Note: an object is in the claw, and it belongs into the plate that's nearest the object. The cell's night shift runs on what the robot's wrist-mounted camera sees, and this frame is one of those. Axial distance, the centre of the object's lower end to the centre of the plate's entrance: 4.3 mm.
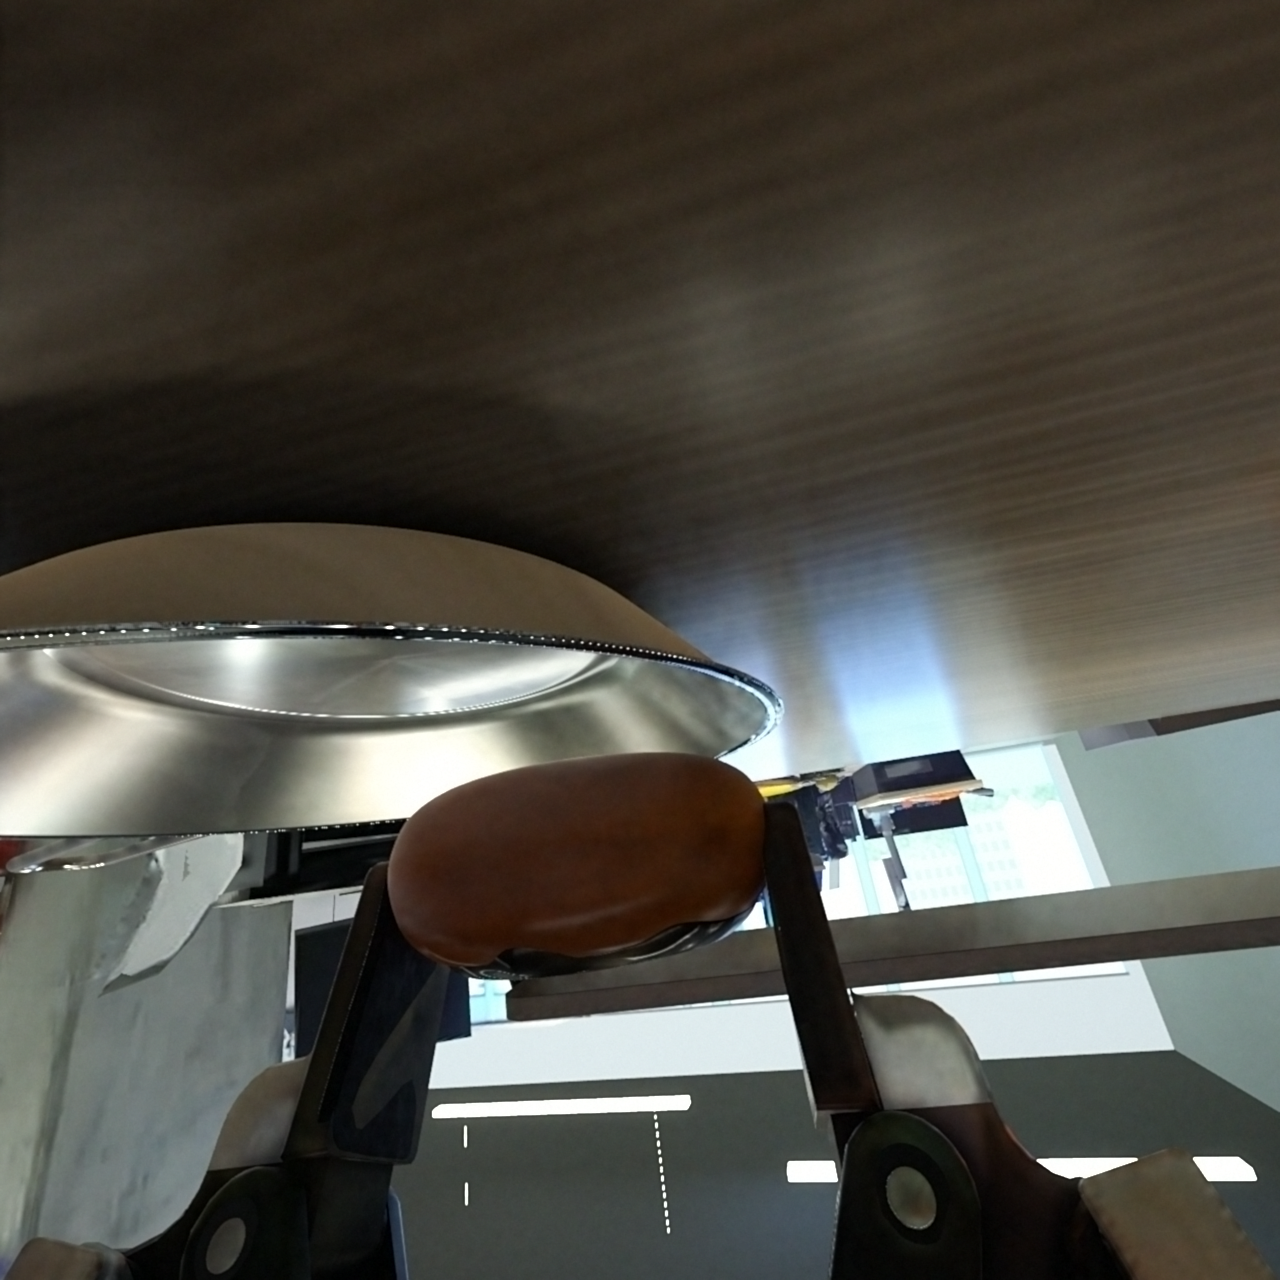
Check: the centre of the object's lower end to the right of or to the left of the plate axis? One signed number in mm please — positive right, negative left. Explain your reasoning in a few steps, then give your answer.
Leading end at [583, 784], plate at [382, 781]
Gap along the axis ≈ 4.3 mm
Pushed straight in, it lands at [581, 760]
Its miss has a component of 199.7 px right
Scale that way ≈ 5.83 px/mm
Offset = 199.7 / 5.83 = 34.3 mm
Answer: 34.3

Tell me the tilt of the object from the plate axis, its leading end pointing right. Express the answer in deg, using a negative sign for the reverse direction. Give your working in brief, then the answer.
Leading end at [583, 784]
20 mm back along its center line: [595, 904]
If it were straight, that would be at [594, 904]
The difference has a component of 0.0 px right
At about 5.91 px/mm, that's 0.0 / 5.91 = 0.0 mm
Its back end leans asin(0.0 / 20) = 0° that way
Answer: 0
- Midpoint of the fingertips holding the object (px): [590, 830]
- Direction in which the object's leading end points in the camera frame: [-0.14, -0.91, 0.39]
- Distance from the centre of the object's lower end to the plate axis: 34.4 mm
